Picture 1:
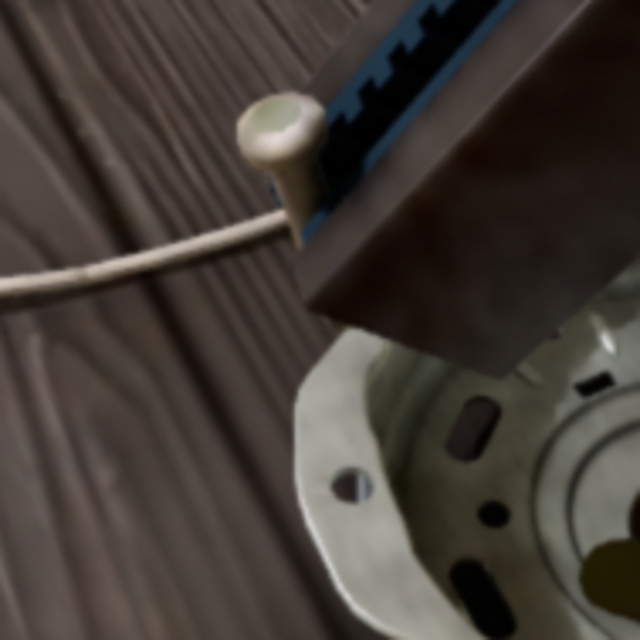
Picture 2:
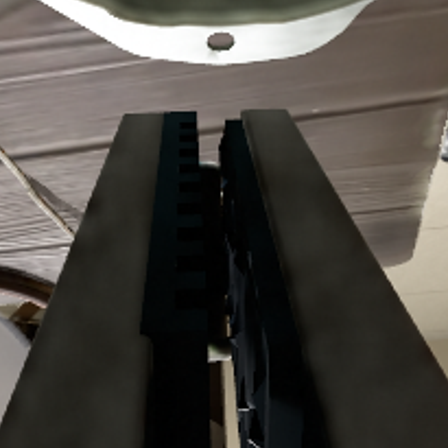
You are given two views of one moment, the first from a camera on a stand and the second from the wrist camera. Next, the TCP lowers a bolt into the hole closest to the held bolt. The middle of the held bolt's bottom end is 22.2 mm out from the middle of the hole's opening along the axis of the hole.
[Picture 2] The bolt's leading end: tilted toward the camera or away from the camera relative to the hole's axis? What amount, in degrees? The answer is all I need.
toward, 15°
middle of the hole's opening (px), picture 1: x=352, y=485
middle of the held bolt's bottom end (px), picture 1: x=347, y=317
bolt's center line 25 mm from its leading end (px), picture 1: x=279, y=124
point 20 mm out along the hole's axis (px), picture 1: x=361, y=355
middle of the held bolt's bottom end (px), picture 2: x=205, y=163
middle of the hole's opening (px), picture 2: x=220, y=41
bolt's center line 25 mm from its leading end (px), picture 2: x=212, y=351
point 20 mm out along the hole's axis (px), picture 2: x=227, y=147
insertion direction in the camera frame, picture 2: [-0.03, -0.85, 0.52]
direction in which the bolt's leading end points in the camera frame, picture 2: [-0.03, -0.96, 0.28]
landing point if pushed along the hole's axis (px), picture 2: x=201, y=45
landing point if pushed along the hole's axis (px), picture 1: x=339, y=462
